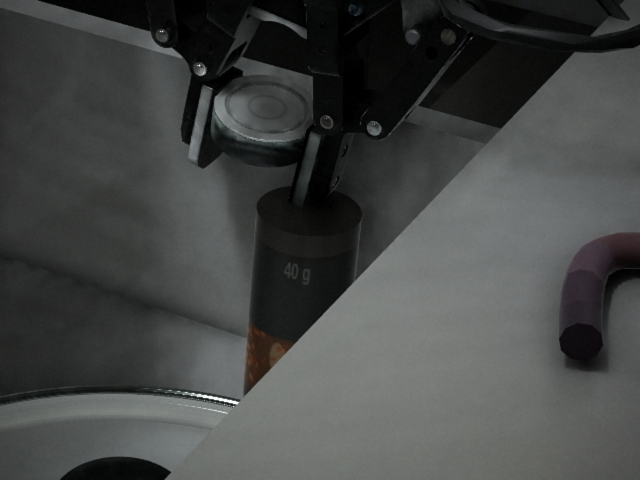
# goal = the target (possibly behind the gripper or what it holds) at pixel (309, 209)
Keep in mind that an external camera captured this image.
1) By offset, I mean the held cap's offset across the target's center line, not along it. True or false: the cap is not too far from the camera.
False
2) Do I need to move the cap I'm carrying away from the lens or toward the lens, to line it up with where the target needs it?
I need to move it toward the lens.
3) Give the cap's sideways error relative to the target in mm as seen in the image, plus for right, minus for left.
-19.9 mm
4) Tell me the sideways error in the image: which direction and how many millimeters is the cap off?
Left, 19.9 mm
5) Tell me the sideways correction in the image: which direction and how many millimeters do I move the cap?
Right, 19.9 mm
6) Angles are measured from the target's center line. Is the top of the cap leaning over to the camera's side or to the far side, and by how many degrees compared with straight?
To the camera's side, 12 degrees.
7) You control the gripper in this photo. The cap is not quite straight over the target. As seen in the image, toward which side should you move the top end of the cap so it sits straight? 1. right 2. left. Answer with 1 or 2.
2
